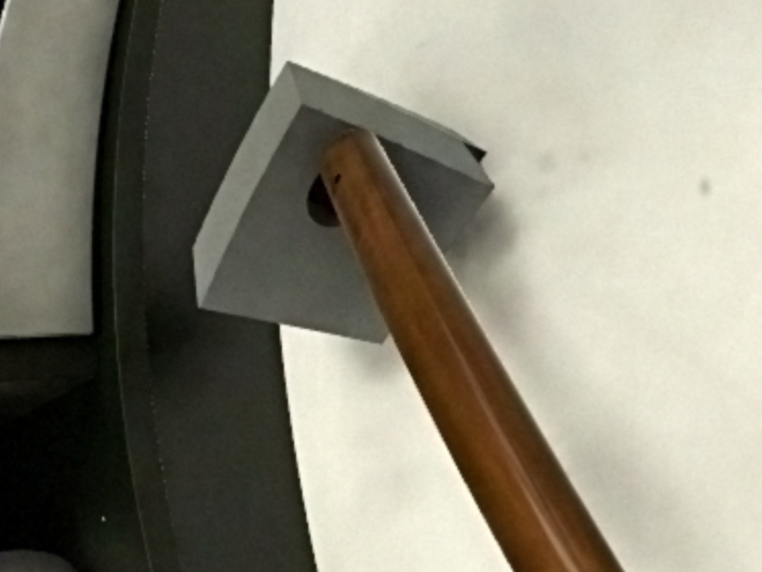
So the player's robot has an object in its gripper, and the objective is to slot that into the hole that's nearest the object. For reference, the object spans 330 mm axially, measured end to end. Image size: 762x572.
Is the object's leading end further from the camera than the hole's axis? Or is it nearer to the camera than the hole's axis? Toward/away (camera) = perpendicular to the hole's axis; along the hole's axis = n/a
nearer
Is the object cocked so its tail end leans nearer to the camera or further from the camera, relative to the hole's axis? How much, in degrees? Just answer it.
0°
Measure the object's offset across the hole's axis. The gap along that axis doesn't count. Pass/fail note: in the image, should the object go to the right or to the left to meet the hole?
To the left
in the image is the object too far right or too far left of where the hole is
too far right
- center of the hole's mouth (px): (343, 192)
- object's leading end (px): (347, 154)
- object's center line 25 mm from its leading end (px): (373, 208)
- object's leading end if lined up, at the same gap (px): (344, 194)
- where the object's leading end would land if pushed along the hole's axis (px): (346, 151)
